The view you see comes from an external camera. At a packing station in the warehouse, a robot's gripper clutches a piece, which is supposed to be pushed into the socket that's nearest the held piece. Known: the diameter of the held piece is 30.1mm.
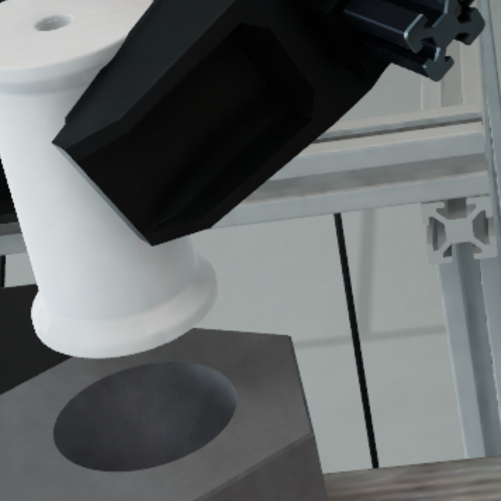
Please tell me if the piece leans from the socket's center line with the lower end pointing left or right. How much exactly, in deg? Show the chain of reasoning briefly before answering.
Lower end at [126, 305]
30 mm back along its center line: [83, 138]
If it were straight, that would be at [82, 137]
The difference has a component of 0.9 px right
At about 6.65 px/mm, that's 0.9 / 6.65 = 0.1 mm
Its upper end leans asin(0.1 / 30) = 0° that way
=> 0 deg

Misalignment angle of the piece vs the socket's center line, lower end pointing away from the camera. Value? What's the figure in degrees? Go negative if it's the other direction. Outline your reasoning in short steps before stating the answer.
If it were straight, the piece would be seen about 61° from end-on
It's seen about 60° from end-on
Its upper end leans 61 - 60 = 1° toward the camera, so its lower end points away from the camera
=> +1

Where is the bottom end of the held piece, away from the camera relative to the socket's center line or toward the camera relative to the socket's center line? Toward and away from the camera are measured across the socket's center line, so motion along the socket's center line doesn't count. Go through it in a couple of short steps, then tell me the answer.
Lower end at [126, 305], socket at [144, 414]
Gap along the axis ≈ 19.9 mm
Pushed straight in, it lands at [153, 406]
Its miss has a component of 5.3 px away from the camera
Scale that way ≈ 3.27 px/mm
Offset = 5.3 / 3.27 = 1.6 mm
=> Away

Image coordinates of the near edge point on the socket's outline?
[158, 466]

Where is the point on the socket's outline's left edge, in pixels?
[53, 438]

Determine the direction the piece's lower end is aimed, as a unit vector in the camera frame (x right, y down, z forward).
[0.18, 0.82, 0.55]

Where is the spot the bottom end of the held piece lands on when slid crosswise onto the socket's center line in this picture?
[117, 313]
